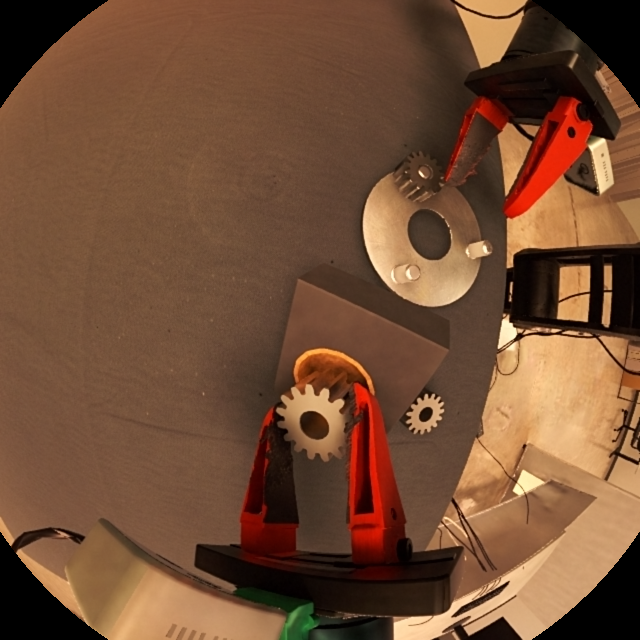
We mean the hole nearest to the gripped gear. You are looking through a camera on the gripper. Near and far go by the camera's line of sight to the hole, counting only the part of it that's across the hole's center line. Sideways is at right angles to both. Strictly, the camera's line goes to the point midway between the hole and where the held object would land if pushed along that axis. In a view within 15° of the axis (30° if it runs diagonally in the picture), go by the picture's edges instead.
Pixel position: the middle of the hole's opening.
[332, 386]

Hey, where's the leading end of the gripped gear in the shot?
[333, 404]

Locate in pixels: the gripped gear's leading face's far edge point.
[315, 429]

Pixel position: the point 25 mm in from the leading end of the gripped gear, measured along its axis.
[314, 424]

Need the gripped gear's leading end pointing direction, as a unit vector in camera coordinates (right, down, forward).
[0.40, -0.10, 0.91]

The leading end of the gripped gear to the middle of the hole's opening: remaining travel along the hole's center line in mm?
8.3 mm

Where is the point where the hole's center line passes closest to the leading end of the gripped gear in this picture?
[326, 395]

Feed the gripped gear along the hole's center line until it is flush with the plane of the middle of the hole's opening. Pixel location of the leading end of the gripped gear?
[338, 395]

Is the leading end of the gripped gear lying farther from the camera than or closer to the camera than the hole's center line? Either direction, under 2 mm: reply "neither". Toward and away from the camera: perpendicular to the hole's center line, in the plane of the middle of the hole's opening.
farther

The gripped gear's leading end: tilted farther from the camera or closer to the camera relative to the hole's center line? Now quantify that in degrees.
farther, 18.2 degrees
